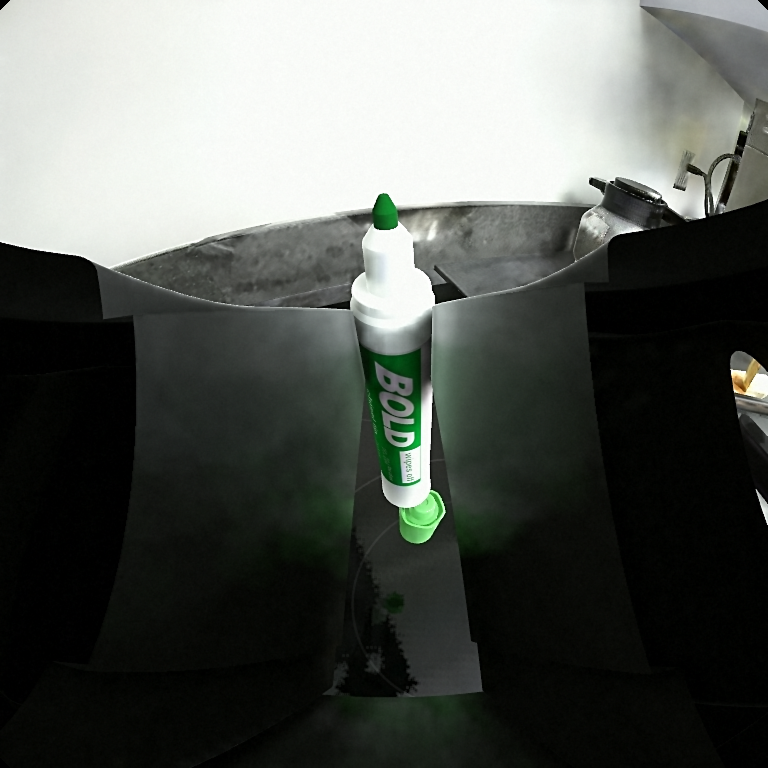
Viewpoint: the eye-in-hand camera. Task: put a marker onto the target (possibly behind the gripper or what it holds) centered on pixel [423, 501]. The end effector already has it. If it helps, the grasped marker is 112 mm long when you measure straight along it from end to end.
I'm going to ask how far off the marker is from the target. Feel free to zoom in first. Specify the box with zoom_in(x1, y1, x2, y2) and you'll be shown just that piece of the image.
zoom_in(350, 410, 470, 530)
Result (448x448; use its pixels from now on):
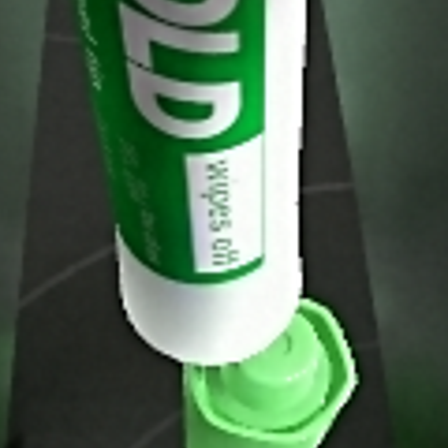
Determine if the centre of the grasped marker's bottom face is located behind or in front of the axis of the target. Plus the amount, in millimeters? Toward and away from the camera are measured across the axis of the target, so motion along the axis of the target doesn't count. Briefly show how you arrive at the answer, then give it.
Lower end at (210, 283), target at (274, 342)
Gap along the axis ≈ 2.9 mm
Pushed straight on, it lands at (208, 295)
Its miss has a component of 33.5 px away from the viewer
Scale that way ≈ 8.2 px/mm
Offset = 33.5 / 8.2 = 4.1 mm
=> Behind, 4.1 mm
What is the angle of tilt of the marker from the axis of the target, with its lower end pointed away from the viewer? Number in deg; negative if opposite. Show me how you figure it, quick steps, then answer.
Lower end at (210, 283)
30 mm back along its center line: (200, 143)
If it were straight, that would be at (235, 122)
The difference has a component of 25.5 px toward the viewer
At about 9.3 px/mm, that's 25.5 / 9.3 = 2.7 mm
Its top leans asin(2.7 / 30) = 5° that way, so its lower end points away from the viewer
=> 5
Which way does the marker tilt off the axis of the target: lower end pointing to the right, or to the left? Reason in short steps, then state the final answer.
Lower end at (210, 283)
30 mm back along its center line: (200, 143)
If it were straight, that would be at (235, 122)
The difference has a component of 29.5 px to the left
At about 11.33 px/mm, that's 29.5 / 11.33 = 2.6 mm
Its top leans asin(2.6 / 30) = 5° that way, so its lower end points to the right
=> Right
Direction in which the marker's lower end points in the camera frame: [0.08, 0.64, 0.76]
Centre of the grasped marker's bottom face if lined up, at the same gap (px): (277, 330)
